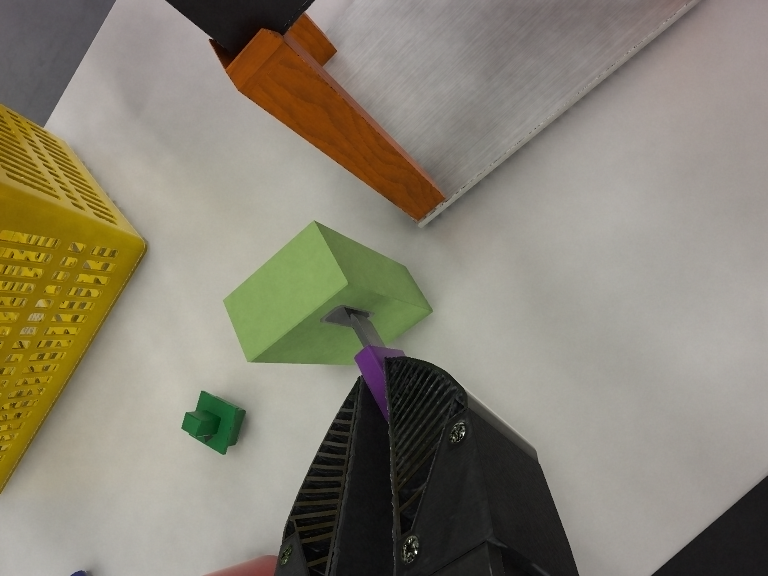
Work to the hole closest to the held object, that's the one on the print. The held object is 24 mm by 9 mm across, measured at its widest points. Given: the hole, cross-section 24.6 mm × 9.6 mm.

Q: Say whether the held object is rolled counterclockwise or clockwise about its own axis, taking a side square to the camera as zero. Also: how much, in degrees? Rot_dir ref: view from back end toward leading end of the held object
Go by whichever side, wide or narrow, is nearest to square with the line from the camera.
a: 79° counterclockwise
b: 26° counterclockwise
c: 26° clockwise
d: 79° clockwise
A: b
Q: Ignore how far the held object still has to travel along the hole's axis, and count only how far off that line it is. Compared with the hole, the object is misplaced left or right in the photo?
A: Right
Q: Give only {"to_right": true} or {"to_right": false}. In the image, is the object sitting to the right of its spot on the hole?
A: {"to_right": true}
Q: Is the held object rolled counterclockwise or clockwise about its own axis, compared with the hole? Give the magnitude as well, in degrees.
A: counterclockwise, 3°
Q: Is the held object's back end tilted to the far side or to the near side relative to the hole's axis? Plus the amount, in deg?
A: near side, 6°
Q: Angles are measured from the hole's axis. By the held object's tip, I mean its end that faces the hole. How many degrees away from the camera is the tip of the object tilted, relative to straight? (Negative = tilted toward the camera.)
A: 6°
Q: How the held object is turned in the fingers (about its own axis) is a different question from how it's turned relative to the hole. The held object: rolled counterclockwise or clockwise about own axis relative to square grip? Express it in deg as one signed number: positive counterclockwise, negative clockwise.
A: -2
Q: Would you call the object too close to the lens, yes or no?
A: Yes
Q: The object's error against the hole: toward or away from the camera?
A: Toward
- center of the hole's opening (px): (348, 317)
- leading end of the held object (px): (356, 315)
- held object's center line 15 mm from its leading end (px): (374, 345)
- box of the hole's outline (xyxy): [322, 306, 372, 326]
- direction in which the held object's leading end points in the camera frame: [-0.47, -0.74, 0.48]
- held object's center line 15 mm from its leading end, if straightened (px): (374, 347)
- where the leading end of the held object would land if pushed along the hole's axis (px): (354, 310)
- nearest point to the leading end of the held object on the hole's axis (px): (351, 321)
